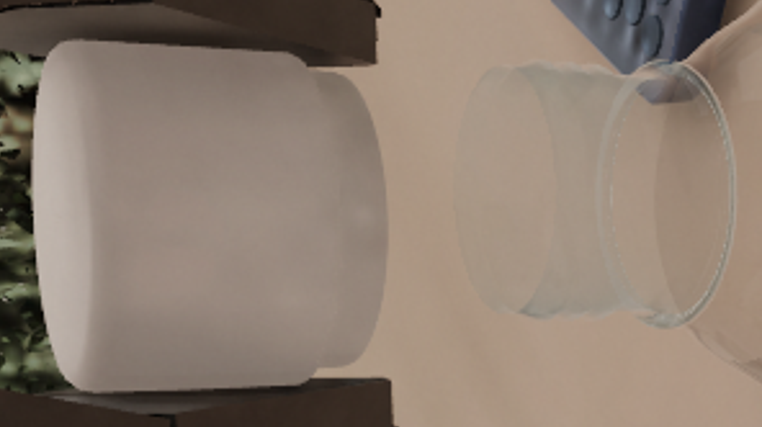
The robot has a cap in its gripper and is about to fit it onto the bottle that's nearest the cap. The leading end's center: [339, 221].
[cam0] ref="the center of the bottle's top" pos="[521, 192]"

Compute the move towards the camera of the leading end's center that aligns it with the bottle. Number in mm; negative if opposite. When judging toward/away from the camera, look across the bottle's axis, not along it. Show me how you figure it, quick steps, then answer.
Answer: Leading end at [339, 221], bottle at [521, 192]
Gap along the axis ≈ 16.2 mm
Pushed straight on, it lands at [495, 222]
Its miss has a component of 26.6 px further from the camera
Scale that way ≈ 3.98 px/mm
Offset = 26.6 / 3.98 = 6.7 mm
Answer: +6.7
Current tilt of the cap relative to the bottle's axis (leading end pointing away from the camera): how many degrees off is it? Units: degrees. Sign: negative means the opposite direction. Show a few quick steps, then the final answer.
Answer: If it were straight, the cap would be seen about 72° from end-on
It's seen about 73° from end-on
Its back end leans 73 - 72 = 1° further from the camera, so its leading end points nearer to the camera
Answer: -1
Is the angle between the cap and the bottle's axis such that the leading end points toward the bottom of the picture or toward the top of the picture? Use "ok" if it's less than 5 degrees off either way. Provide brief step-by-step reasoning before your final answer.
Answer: Leading end at [339, 221]
20 mm back along its center line: [115, 217]
If it were straight, that would be at [115, 218]
The difference has a component of 0.7 px toward the top of the picture
At about 11.02 px/mm, that's 0.7 / 11.02 = 0.1 mm
Its back end leans asin(0.1 / 20) = 0° that way
Answer: ok
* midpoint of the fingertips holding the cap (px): [258, 225]
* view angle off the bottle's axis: 66 degrees
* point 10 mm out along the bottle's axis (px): [425, 189]
